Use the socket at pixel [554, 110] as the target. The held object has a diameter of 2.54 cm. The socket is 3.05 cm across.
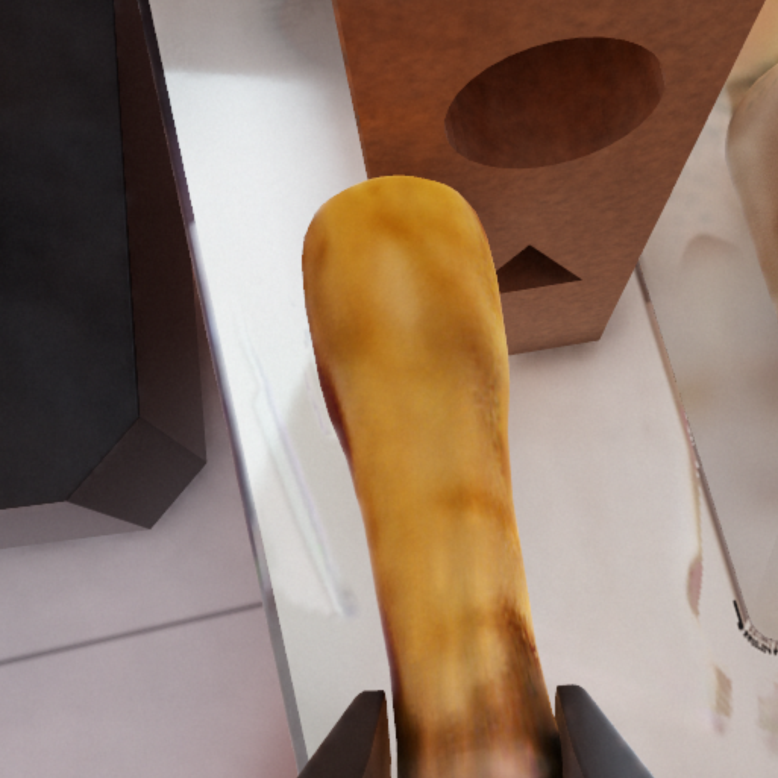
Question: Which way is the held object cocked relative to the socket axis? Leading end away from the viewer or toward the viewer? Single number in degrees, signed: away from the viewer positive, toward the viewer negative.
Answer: 3.7
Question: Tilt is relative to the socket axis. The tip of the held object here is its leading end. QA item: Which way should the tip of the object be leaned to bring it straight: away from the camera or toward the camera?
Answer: The tip should be leaned 3.7° toward the camera.
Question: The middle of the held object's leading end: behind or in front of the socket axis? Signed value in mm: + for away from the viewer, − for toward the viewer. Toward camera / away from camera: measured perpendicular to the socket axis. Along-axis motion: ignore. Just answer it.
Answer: 0.7
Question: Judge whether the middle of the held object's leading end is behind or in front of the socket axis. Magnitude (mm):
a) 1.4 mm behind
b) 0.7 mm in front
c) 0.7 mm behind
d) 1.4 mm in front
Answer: c
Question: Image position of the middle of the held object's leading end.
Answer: (386, 200)
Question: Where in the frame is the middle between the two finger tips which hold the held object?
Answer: (471, 726)
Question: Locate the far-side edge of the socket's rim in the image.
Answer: (555, 164)
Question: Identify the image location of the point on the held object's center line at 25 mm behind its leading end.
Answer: (414, 370)
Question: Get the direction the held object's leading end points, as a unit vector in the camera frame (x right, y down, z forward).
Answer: [-0.17, -0.95, 0.26]
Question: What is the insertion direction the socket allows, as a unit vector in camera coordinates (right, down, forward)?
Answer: [-0.18, -0.96, 0.19]
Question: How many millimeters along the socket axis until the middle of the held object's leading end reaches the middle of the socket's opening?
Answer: 7.5 mm
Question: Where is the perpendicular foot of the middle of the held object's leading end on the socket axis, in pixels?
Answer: (565, 160)
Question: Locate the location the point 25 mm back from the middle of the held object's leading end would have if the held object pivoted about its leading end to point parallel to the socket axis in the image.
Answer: (417, 374)
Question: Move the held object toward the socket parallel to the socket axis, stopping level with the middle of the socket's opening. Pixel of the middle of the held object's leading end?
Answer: (377, 150)
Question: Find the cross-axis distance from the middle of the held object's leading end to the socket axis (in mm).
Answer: 24.9
